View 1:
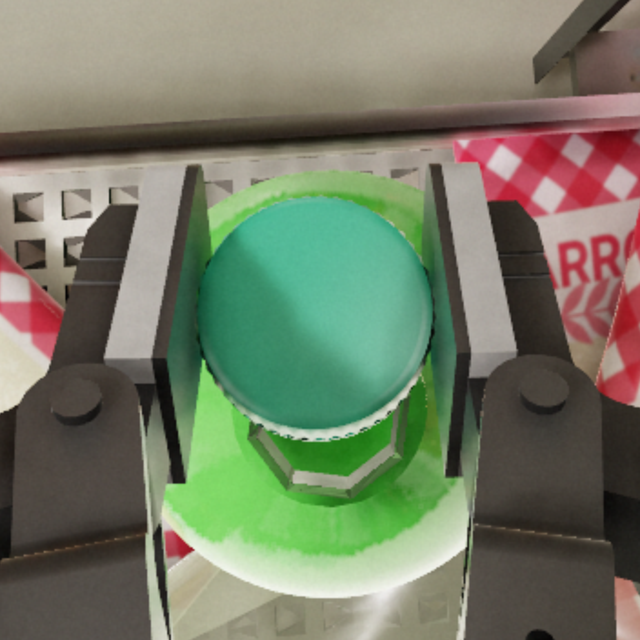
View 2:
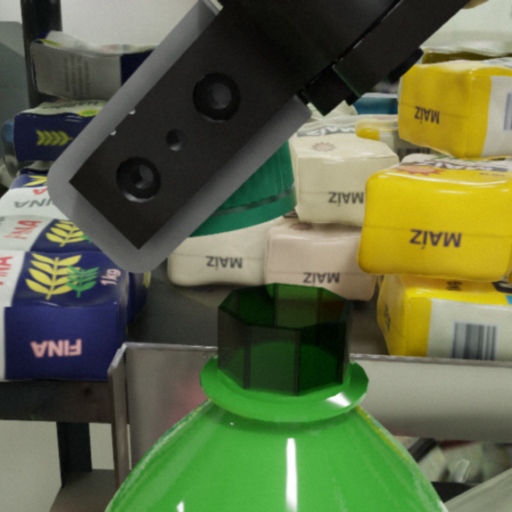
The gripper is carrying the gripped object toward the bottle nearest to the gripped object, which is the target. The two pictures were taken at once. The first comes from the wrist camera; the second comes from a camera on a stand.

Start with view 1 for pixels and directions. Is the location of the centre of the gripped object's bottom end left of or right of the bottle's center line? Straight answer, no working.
Left
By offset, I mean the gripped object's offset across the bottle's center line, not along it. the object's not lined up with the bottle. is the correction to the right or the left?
to the right
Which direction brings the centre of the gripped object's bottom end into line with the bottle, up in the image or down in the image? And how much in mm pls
14 mm down
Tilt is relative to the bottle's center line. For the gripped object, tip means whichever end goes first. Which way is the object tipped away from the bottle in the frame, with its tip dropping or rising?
dropping
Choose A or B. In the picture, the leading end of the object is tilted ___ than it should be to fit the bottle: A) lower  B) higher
A
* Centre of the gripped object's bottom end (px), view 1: x=317, y=327
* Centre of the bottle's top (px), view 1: x=329, y=416
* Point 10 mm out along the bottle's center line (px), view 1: x=329, y=423
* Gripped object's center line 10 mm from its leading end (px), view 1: x=316, y=316
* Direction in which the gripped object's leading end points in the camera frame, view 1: [-0.05, 0.23, 0.97]
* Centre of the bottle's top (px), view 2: x=286, y=304
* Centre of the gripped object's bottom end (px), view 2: x=210, y=214
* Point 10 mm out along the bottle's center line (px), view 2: x=288, y=254
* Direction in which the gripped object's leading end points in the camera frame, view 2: [0.14, 0.93, 0.35]
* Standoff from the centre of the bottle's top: 17 mm
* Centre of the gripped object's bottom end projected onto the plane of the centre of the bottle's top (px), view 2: x=211, y=303
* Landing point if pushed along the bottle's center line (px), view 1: x=319, y=325
